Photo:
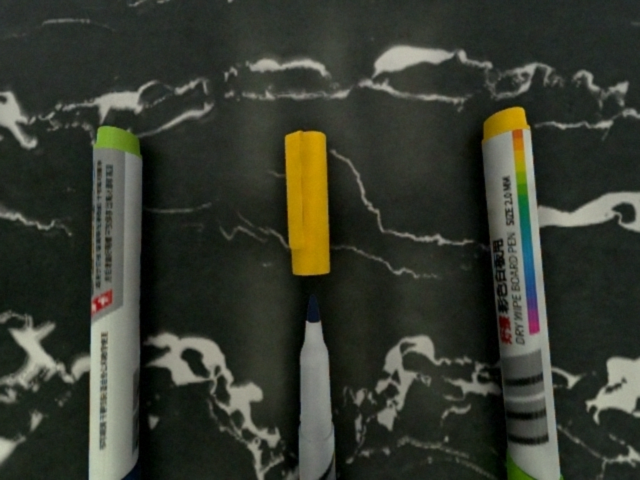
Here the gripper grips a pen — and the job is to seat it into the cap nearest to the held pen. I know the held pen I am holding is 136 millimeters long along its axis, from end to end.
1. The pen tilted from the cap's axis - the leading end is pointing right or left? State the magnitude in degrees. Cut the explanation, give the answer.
1° right
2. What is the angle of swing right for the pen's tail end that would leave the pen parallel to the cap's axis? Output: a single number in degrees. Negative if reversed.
1
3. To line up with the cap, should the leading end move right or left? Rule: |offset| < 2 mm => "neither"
neither
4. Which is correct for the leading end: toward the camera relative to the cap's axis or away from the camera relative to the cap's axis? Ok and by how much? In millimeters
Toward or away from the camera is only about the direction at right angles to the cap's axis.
Can't tell exactly from this view: somewhere between 8 mm toward and 2 mm away. I'd look again from closer, or from another side.
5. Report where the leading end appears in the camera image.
[312, 294]
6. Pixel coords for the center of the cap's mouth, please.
[311, 272]
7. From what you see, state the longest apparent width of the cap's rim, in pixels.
32
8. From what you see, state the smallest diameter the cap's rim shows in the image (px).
4
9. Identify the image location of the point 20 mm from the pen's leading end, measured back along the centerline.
[314, 365]
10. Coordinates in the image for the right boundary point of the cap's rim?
[327, 271]
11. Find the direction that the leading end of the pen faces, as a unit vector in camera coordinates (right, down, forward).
[-0.03, -1.00, 0.05]
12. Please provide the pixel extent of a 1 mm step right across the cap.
3.4
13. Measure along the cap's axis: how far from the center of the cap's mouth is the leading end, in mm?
6 mm
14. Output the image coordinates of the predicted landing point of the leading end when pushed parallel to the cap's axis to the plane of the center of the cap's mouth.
[311, 272]
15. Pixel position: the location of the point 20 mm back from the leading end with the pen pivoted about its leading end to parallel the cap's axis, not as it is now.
[315, 364]
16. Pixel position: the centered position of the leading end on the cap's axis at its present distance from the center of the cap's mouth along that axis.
[312, 294]
